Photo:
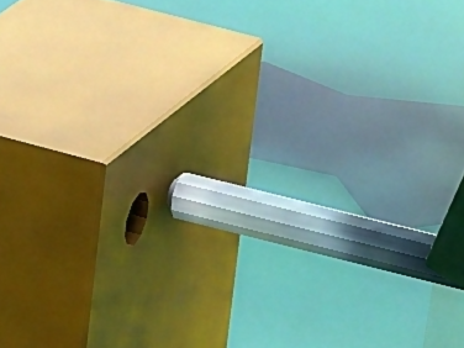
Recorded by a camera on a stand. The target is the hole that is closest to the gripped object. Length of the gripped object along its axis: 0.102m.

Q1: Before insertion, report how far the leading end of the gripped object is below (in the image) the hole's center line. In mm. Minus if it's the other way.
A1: -3.9
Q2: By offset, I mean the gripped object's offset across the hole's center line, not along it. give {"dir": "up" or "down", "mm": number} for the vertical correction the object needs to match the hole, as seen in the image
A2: {"dir": "down", "mm": 3.9}
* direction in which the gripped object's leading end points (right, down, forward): [-0.93, -0.23, 0.29]
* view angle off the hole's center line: 71 degrees
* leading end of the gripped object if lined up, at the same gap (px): (143, 221)
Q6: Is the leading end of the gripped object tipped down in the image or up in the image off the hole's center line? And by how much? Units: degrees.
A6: down, 1 degree
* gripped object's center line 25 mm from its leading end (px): (373, 243)
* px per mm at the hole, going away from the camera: 2.9
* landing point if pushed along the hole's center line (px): (166, 191)
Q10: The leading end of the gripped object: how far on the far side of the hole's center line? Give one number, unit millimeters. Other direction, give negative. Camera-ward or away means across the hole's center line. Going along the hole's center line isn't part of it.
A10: 7.4
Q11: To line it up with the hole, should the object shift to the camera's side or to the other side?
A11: the camera's side
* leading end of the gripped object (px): (172, 193)
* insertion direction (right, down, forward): [-0.93, -0.24, 0.27]
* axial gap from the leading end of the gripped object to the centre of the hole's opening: 0.8 mm
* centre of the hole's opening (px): (136, 219)
